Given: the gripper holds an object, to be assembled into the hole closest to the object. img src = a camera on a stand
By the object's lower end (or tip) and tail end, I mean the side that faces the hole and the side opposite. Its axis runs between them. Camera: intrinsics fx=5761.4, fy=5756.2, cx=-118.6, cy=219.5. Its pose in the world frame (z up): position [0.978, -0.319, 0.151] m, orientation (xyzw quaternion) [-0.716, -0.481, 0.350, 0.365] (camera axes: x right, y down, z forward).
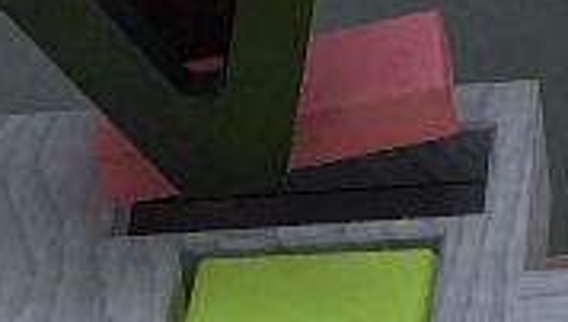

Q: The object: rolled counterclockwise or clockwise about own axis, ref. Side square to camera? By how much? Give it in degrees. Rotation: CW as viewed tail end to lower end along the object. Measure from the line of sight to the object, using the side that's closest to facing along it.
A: 6 degrees clockwise
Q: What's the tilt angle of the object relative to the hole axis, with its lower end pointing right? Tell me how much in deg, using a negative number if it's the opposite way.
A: 6
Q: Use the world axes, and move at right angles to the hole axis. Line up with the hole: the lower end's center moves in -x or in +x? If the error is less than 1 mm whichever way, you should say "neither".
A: +x
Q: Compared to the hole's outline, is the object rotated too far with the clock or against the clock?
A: against
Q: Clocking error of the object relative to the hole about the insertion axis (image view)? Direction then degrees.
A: CCW 6 deg
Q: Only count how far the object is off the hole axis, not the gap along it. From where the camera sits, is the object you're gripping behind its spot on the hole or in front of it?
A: Behind
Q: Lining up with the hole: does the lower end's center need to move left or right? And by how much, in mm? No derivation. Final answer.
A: 1 mm right
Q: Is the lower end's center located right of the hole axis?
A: No
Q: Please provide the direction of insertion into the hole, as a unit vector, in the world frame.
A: [0.00, 0.00, -1.00]
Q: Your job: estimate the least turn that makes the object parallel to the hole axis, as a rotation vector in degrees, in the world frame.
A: [-6, 1, 0]
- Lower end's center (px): (282,134)
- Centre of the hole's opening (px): (300,178)
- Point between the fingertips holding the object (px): (238,136)
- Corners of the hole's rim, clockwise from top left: (121,145), (494,121), (486,212), (103,236)
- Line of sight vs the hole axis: 61 degrees
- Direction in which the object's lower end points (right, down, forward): [0.26, 0.83, 0.49]
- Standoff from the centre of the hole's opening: 4 mm
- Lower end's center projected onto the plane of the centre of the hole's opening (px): (285,159)
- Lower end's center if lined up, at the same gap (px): (297,153)
